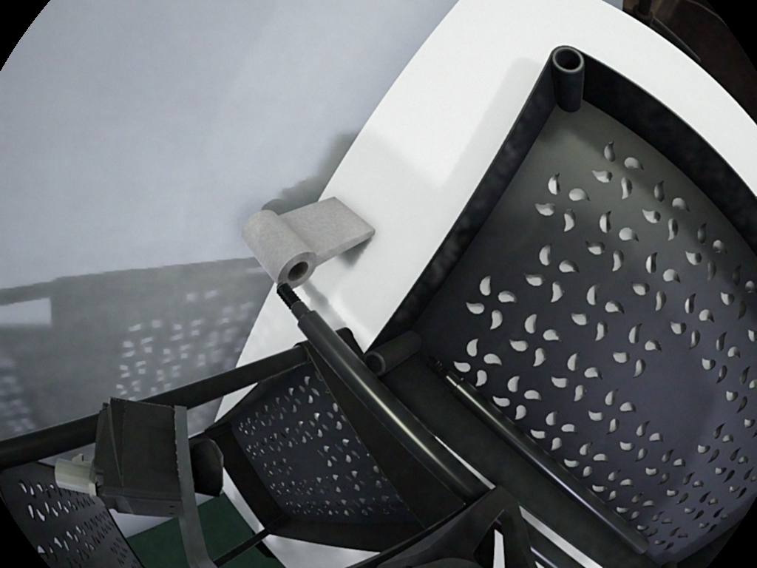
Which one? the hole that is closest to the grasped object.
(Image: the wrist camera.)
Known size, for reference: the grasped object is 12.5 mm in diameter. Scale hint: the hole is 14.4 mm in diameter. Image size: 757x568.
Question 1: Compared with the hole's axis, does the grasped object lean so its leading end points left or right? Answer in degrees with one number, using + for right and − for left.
1
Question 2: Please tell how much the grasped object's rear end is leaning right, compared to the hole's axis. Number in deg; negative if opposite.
-1
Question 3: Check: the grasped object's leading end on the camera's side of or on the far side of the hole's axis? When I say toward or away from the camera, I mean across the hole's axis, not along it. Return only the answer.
camera's side
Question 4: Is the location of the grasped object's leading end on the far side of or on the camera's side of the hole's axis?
camera's side
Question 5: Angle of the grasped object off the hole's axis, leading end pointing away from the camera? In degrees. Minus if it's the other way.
0
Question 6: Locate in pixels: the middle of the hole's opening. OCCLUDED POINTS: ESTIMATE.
(298, 271)
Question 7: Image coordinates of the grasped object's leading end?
(280, 285)
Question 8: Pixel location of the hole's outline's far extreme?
(302, 276)
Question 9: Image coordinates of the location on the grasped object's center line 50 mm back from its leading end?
(338, 355)
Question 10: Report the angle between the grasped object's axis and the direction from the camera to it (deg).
56 deg
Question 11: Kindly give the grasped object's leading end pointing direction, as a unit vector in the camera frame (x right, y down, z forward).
[-0.67, -0.65, 0.36]
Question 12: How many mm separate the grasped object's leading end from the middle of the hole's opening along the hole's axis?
6.4 mm
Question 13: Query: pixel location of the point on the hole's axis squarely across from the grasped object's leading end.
(304, 278)
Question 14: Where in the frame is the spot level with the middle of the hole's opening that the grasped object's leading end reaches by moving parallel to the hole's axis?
(274, 278)
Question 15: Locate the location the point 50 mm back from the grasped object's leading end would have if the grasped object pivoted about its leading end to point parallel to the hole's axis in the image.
(339, 354)
